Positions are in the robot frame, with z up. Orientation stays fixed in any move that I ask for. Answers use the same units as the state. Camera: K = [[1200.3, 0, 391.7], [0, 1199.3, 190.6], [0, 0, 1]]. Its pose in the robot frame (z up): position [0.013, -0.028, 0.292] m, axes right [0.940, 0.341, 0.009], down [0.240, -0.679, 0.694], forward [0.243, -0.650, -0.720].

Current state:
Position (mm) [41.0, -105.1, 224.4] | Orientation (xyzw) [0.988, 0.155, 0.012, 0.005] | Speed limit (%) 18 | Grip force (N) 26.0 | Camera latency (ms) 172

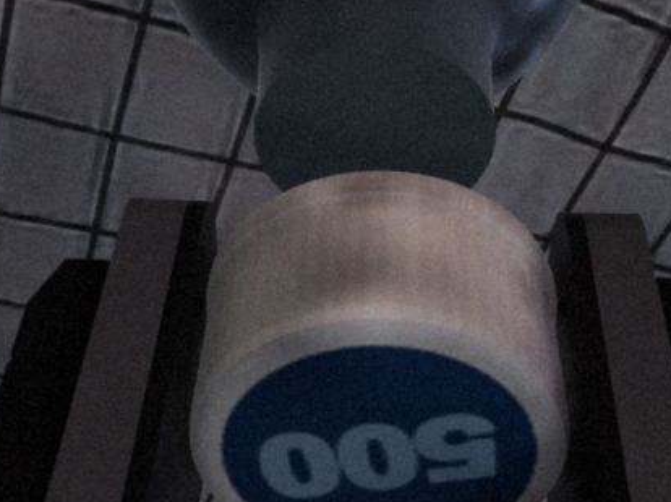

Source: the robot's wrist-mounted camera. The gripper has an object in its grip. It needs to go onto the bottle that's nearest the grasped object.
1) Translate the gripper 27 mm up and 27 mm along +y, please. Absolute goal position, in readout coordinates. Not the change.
[41.0, -78.1, 251.4]
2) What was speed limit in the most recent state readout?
18%
